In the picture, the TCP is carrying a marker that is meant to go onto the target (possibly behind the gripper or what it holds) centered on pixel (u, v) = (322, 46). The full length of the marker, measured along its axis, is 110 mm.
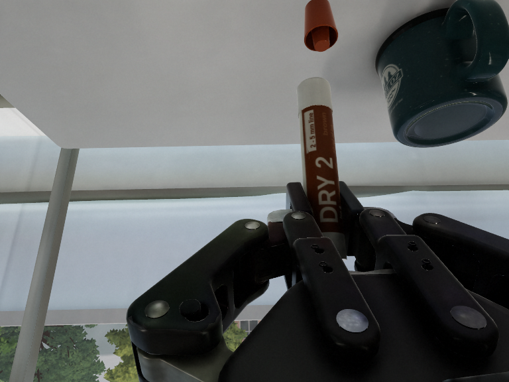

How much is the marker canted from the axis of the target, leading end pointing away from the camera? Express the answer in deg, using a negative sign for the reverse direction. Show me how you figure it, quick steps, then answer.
If it were straight, the marker would be seen about 52° from end-on
It's seen about 54° from end-on
Its back end leans 54 - 52 = 2° away from the camera, so its leading end points toward the camera
=> -2
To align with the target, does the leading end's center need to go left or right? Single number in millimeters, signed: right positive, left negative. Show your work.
Leading end at (313, 87), target at (322, 46)
Gap along the axis ≈ 25.9 mm
Pushed straight on, it lands at (308, 49)
Its miss has a component of 13.4 px left
Scale that way ≈ 1.85 px/mm
Offset = 13.4 / 1.85 = 7.2 mm
=> 7.2
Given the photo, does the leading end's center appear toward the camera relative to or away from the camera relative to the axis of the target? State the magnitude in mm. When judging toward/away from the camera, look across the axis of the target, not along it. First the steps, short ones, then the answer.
Leading end at (313, 87), target at (322, 46)
Gap along the axis ≈ 25.9 mm
Pushed straight on, it lands at (308, 49)
Its miss has a component of 0.3 px away from the camera
Scale that way ≈ 1.33 px/mm
Offset = 0.3 / 1.33 = 0.2 mm
=> 0.2 mm away
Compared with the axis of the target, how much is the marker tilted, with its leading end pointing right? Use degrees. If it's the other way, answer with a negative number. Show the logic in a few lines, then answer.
Leading end at (313, 87)
50 mm back along its center line: (320, 174)
If it were straight, that would be at (322, 173)
The difference has a component of 2.0 px left
At about 2.14 px/mm, that's 2.0 / 2.14 = 0.9 mm
Its back end leans asin(0.9 / 50) = 1° that way, so its leading end points right
=> 1
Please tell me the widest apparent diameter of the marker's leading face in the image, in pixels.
34
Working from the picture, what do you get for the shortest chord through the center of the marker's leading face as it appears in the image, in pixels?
21
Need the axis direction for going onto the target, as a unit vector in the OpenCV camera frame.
[-0.02, -0.93, 0.36]
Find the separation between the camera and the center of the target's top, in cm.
20.3 cm
